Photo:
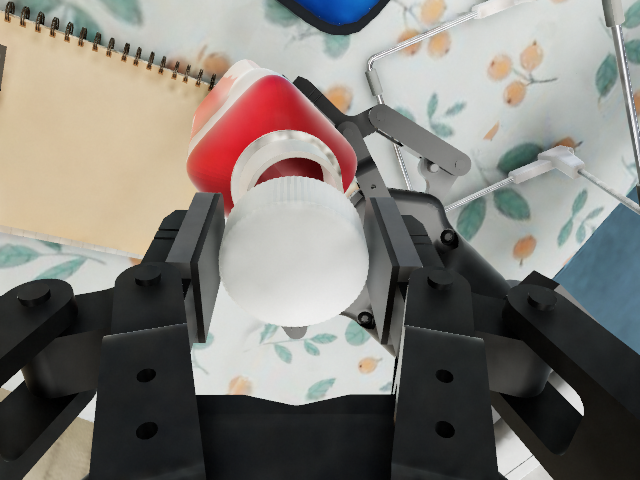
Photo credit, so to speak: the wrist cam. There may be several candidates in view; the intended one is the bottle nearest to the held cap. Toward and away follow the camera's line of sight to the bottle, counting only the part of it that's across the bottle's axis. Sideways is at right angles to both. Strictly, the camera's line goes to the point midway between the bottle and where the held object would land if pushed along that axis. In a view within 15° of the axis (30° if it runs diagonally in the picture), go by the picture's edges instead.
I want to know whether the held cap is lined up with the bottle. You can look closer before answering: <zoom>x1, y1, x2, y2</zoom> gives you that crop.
<zoom>140, 70, 400, 330</zoom>
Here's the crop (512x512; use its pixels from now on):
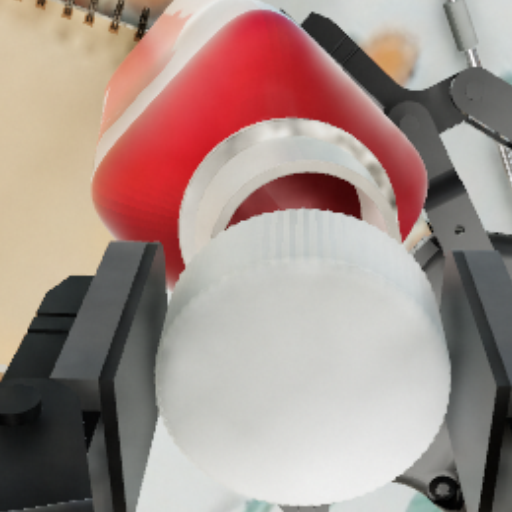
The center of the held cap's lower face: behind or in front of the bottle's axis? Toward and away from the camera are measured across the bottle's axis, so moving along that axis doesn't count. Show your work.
Leading end at (304, 333), bottle at (307, 258)
Gap along the axis ≈ 19.5 mm
Pushed straight on, it lands at (283, 289)
Its miss has a component of 16.3 px away from the viewer
Scale that way ≈ 5.55 px/mm
Offset = 16.3 / 5.55 = 2.9 mm
Answer: Behind
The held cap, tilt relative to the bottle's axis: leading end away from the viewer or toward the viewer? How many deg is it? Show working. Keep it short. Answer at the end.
Leading end at (304, 333)
10 mm back along its center line: (303, 369)
If it were straight, that would be at (316, 361)
The difference has a component of 2.4 px away from the viewer
At about 6.33 px/mm, that's 2.4 / 6.33 = 0.4 mm
Its back end leans asin(0.4 / 10) = 2° that way, so its leading end points toward the viewer
Answer: 2° toward
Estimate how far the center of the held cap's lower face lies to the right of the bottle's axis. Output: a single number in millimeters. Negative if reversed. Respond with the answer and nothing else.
-5.9
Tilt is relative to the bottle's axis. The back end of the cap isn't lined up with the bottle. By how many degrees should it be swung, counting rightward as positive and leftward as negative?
+13°
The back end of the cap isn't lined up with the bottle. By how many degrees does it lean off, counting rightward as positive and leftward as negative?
-13°
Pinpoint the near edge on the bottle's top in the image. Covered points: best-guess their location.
(262, 171)
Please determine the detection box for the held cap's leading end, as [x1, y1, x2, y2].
[167, 207, 439, 443]
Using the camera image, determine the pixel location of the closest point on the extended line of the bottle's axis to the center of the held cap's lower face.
(331, 299)
